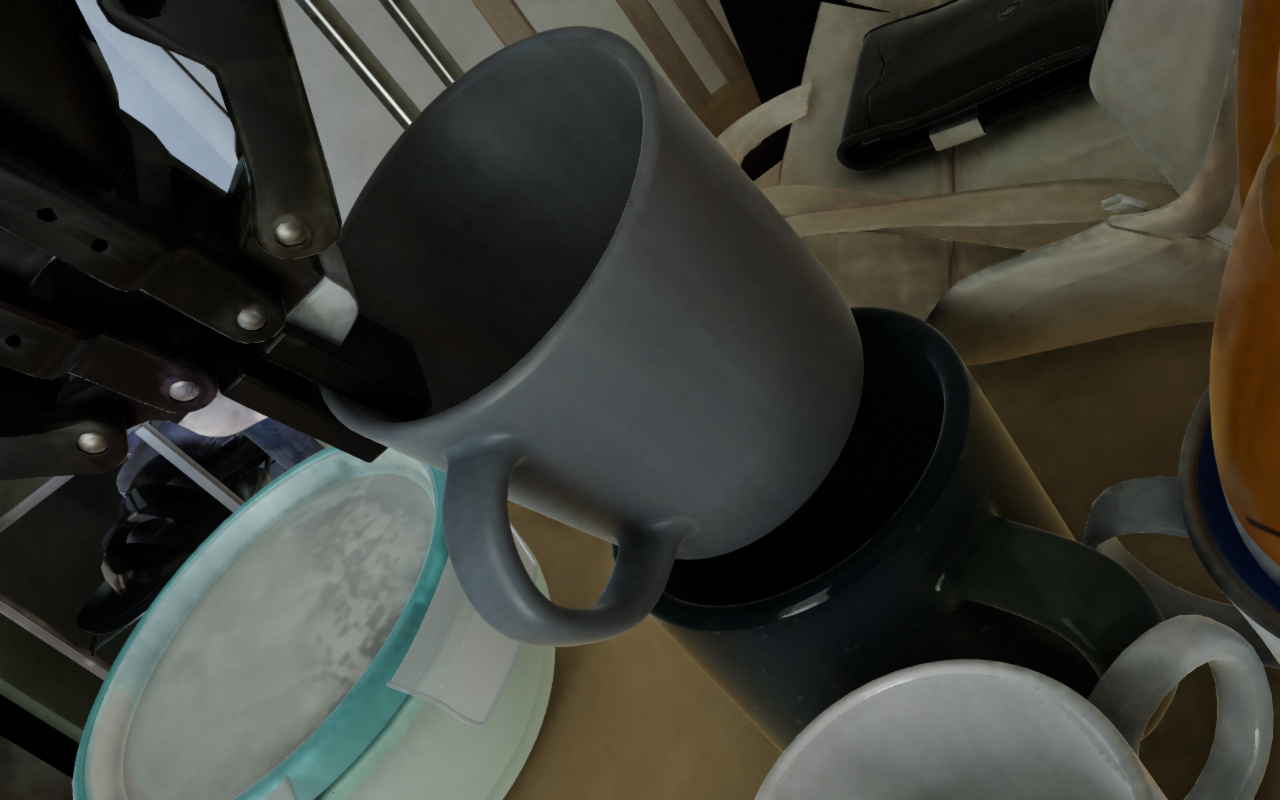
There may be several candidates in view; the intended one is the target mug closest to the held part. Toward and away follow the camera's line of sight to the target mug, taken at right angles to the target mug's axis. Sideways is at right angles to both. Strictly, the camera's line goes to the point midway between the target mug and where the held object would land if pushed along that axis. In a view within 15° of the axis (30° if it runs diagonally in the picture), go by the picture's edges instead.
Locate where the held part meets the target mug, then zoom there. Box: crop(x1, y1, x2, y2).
crop(270, 0, 1010, 740)
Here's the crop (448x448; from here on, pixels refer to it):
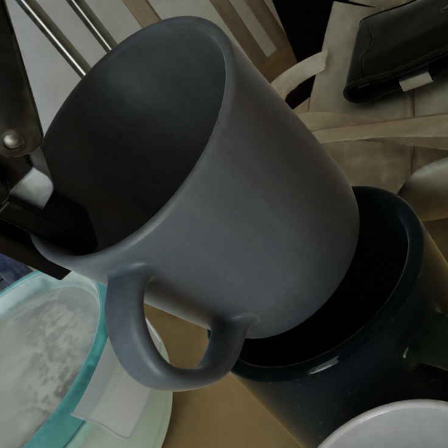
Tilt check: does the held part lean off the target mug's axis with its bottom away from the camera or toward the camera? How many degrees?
Away, 12 degrees
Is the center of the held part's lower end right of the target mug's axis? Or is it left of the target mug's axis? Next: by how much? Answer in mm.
Left, 3.2 mm
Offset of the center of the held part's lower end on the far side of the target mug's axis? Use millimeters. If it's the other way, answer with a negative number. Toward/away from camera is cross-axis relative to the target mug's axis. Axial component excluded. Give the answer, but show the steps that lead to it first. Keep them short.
Bottom at [273, 247], target mug at [304, 273]
Gap along the axis ≈ 14.9 mm
Pushed straight in, it lands at [293, 271]
Its miss has a component of 8.4 px away from the camera
Scale that way ≈ 1.55 px/mm
Offset = 8.4 / 1.55 = 5.4 mm
So: 5.4
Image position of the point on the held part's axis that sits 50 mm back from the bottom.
[189, 185]
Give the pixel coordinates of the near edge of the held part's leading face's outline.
[325, 305]
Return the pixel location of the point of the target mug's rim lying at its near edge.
[353, 333]
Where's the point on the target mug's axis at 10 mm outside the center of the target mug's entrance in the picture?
[292, 256]
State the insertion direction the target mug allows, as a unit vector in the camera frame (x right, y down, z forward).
[0.55, 0.65, 0.53]
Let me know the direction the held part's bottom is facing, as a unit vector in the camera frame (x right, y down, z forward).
[0.62, 0.42, 0.67]
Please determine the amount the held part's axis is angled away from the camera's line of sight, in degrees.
45 degrees
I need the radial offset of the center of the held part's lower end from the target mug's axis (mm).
6.3 mm
